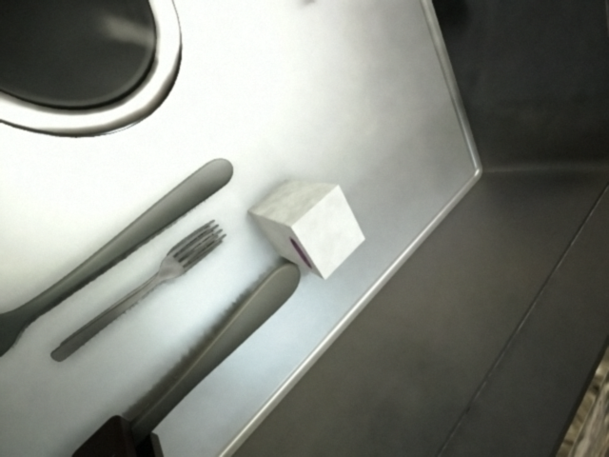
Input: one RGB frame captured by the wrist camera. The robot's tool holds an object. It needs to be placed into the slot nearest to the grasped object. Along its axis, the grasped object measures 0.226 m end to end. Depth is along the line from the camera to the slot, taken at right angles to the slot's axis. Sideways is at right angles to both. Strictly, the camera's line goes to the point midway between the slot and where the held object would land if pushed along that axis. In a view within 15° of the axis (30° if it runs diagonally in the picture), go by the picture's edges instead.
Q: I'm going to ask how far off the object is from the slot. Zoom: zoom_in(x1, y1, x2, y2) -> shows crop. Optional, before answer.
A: zoom_in(180, 240, 370, 430)
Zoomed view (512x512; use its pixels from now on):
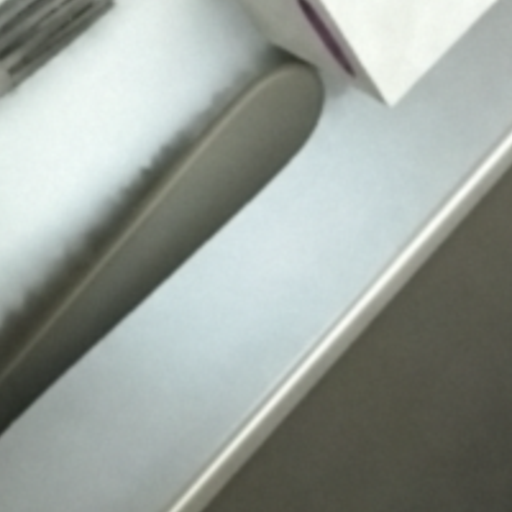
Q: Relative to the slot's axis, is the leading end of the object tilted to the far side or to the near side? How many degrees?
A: 1° to the near side
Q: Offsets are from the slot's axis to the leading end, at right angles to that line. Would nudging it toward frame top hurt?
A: No
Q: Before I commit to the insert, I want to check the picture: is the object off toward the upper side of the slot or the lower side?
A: It's off toward the lower side in the picture.
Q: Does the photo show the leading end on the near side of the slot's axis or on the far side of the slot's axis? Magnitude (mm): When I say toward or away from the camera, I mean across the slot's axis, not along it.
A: 0.4 mm to the near side
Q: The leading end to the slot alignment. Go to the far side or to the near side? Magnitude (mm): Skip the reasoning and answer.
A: 0.4 mm to the far side
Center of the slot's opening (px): (325, 35)
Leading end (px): (317, 73)
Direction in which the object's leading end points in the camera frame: [0.69, -0.65, 0.31]
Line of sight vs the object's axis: 78°
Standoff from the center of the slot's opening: 6.6 mm
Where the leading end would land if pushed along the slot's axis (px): (340, 51)
